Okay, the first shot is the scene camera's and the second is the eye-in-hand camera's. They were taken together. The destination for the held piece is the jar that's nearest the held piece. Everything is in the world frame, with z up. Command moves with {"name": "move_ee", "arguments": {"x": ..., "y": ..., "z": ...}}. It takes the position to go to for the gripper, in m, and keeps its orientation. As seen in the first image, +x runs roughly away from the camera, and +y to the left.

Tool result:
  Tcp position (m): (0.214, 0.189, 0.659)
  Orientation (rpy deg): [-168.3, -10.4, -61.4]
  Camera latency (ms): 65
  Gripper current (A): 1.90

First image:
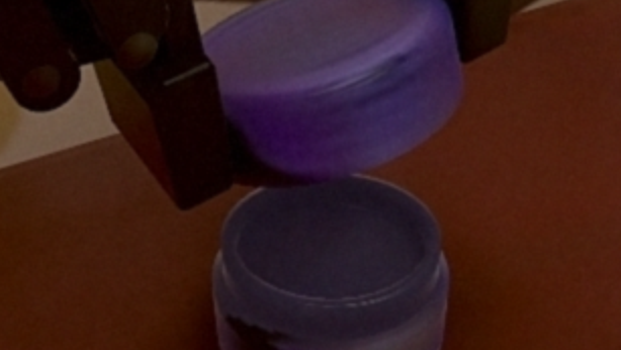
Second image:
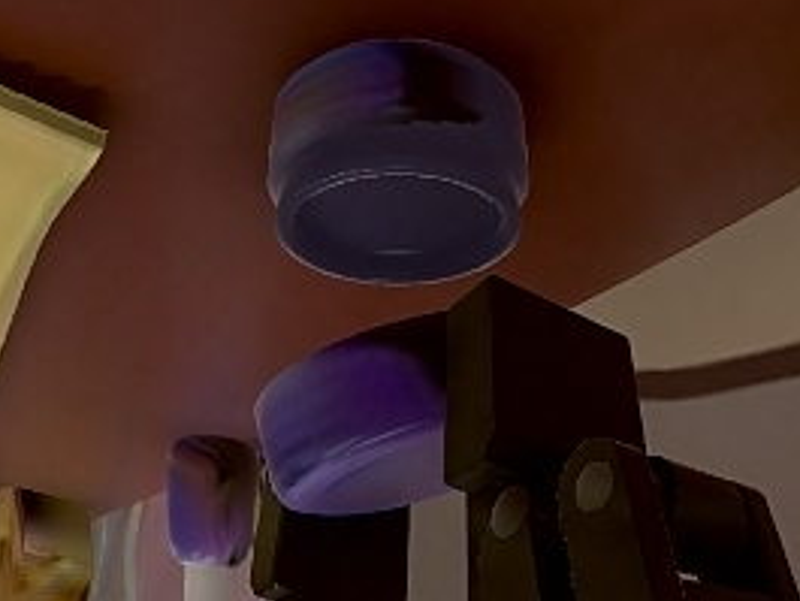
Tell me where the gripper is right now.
(0.214, 0.189, 0.659)
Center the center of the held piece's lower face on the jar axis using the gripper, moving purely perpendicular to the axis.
{"name": "move_ee", "arguments": {"x": 0.214, "y": 0.189, "z": 0.659}}
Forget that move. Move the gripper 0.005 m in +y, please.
{"name": "move_ee", "arguments": {"x": 0.214, "y": 0.194, "z": 0.659}}
